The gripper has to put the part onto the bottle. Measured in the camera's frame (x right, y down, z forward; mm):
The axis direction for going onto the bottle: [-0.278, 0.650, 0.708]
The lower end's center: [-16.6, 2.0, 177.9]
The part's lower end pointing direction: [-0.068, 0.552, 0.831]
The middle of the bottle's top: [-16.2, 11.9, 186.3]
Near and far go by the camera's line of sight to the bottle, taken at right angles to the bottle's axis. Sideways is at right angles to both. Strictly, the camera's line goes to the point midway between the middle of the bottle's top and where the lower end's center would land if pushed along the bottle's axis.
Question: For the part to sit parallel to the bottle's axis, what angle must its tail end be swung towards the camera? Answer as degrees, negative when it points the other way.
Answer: -11
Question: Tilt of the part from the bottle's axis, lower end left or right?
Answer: Right
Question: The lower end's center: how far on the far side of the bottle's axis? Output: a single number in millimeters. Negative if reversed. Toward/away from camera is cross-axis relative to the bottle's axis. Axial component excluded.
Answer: 0.8
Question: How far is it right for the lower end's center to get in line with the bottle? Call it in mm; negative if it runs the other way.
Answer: 4.2
